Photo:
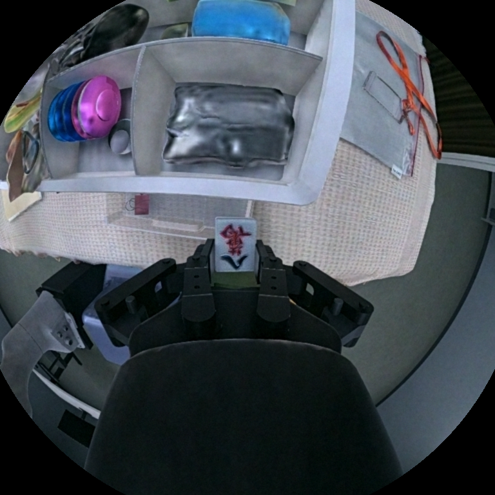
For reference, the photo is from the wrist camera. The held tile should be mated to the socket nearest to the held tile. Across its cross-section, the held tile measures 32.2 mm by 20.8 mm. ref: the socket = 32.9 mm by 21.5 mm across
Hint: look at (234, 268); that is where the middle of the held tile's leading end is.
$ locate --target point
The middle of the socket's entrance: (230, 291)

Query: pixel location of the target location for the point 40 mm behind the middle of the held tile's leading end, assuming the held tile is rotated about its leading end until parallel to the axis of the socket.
(241, 222)
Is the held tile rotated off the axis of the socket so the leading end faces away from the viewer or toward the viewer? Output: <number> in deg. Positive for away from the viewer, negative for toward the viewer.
-11
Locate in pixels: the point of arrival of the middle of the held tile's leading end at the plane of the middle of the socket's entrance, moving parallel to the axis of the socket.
(230, 291)
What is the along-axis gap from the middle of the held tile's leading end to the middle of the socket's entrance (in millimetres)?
24 mm
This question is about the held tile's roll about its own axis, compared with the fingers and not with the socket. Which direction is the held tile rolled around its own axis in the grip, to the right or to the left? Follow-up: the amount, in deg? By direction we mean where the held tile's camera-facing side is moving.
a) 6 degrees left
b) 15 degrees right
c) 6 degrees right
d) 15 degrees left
c
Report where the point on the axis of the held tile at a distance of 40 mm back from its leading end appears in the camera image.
(235, 220)
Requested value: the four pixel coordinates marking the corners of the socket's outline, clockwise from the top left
(213, 282), (248, 287), (248, 301), (210, 295)
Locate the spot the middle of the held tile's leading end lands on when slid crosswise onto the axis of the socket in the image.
(233, 268)
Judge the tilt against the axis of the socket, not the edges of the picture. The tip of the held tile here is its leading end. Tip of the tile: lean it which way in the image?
Left
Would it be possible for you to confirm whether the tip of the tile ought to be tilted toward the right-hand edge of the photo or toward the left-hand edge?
It ought to be tilted toward the left-hand edge.
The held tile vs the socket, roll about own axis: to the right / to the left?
right
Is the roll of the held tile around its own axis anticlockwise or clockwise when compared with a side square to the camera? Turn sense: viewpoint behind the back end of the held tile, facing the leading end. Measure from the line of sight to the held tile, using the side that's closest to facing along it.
anticlockwise
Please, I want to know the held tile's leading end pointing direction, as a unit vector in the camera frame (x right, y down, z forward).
[-0.03, 0.98, 0.19]
